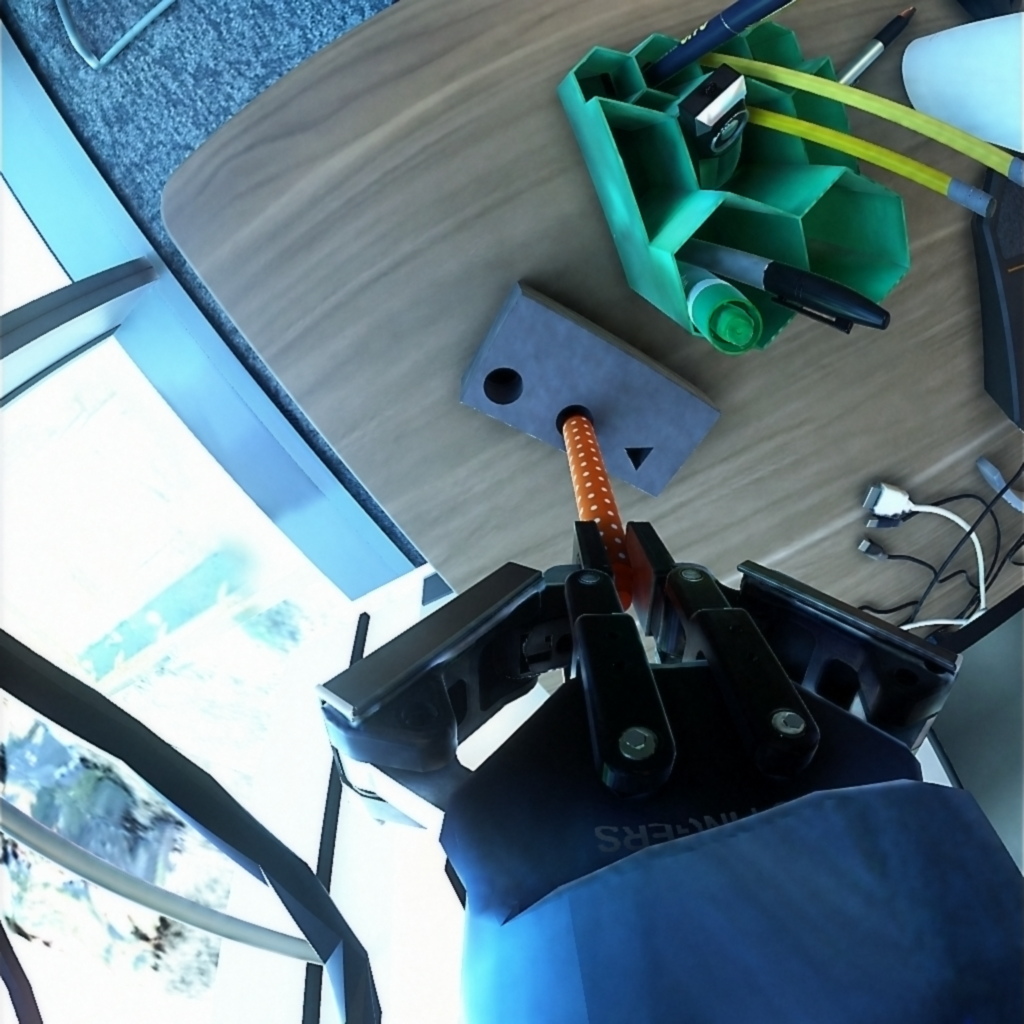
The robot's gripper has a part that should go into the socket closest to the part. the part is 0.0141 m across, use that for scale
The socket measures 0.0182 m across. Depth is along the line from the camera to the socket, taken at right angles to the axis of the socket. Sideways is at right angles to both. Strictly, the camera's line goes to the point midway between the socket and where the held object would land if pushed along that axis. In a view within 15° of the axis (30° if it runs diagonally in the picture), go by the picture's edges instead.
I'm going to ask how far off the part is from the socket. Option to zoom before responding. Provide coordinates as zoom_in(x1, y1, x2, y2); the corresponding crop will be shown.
zoom_in(520, 380, 620, 480)
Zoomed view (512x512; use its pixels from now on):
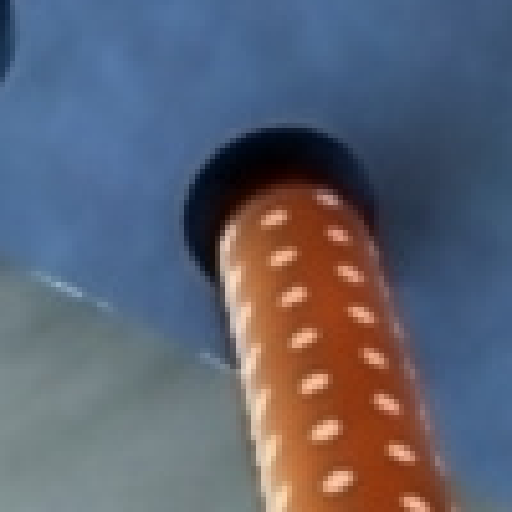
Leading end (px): (293, 245)
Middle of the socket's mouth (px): (280, 216)
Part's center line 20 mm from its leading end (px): (319, 347)
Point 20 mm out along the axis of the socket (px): (318, 315)
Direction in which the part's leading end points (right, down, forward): [-0.01, -0.58, 0.82]
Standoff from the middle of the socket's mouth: 1.0 mm
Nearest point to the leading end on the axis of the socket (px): (282, 220)
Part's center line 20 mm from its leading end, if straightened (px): (331, 347)
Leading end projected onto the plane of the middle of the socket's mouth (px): (291, 241)

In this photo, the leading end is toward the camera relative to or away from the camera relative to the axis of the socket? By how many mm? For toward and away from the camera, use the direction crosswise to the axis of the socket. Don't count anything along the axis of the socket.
2.9 mm away

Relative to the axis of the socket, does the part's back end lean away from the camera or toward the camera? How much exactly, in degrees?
1° toward
